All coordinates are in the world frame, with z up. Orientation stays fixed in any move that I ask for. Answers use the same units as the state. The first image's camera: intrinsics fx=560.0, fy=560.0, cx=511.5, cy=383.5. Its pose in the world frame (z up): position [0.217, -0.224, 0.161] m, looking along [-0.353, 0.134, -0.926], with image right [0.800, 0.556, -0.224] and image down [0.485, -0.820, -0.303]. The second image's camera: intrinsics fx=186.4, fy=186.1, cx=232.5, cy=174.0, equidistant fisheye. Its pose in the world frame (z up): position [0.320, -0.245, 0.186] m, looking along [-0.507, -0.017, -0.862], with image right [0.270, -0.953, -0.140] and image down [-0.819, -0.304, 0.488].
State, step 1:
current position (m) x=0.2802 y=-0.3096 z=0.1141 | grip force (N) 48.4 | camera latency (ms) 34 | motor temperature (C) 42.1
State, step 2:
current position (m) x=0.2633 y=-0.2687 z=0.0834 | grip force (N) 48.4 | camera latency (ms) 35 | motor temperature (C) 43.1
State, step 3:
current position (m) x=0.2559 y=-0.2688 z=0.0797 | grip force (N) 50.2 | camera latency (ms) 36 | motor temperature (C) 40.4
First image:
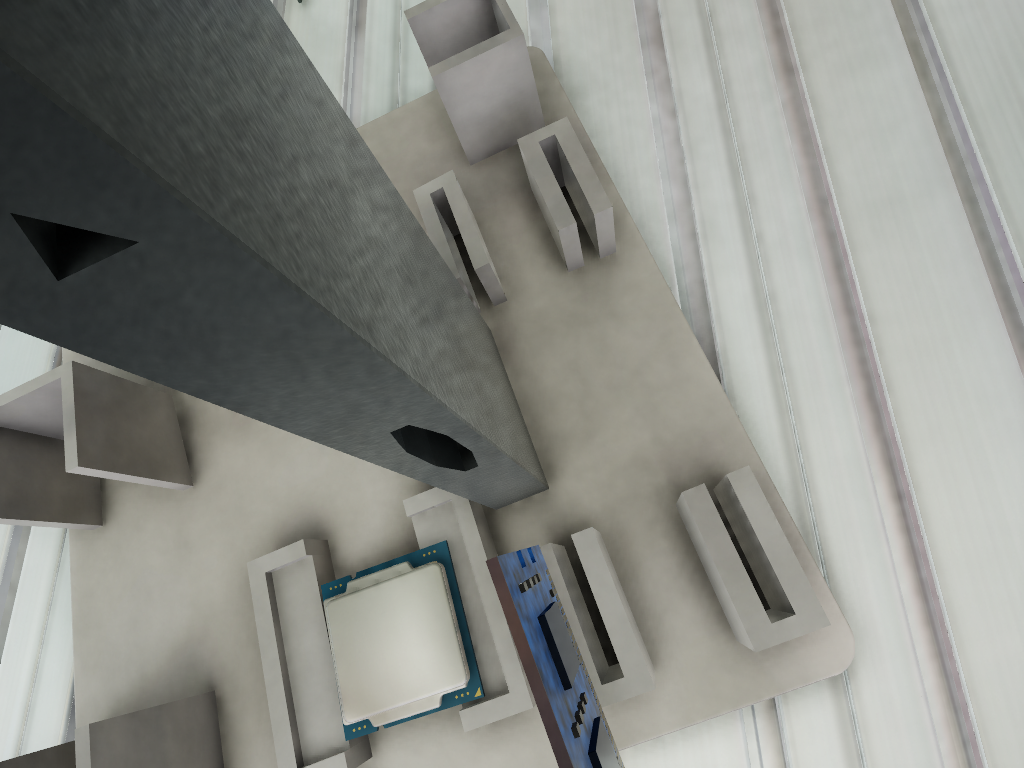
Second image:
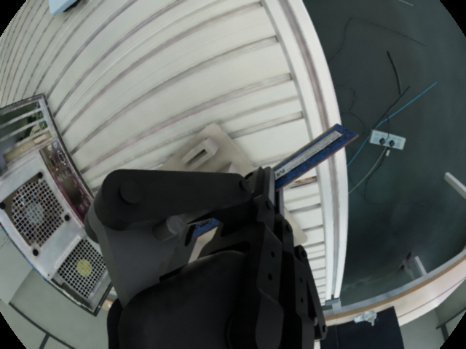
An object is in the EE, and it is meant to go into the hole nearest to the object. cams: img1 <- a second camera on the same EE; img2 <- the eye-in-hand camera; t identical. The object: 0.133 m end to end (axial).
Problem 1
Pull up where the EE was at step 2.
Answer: x=0.2633 y=-0.2687 z=0.0834
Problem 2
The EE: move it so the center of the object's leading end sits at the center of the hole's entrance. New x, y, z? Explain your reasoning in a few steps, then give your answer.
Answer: Now at x=0.2559 y=-0.2688 z=0.0797
Move by x=-0.0212 y=0.0046 z=-0.0098
x: 0.2559 - 0.0212 = 0.2347
y: -0.2688 + 0.0046 = -0.2642
z: 0.0797 - 0.0098 = 0.0699
=> x=0.2347 y=-0.2642 z=0.0699
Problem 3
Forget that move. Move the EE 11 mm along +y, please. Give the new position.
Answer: x=0.2559 y=-0.2578 z=0.0797
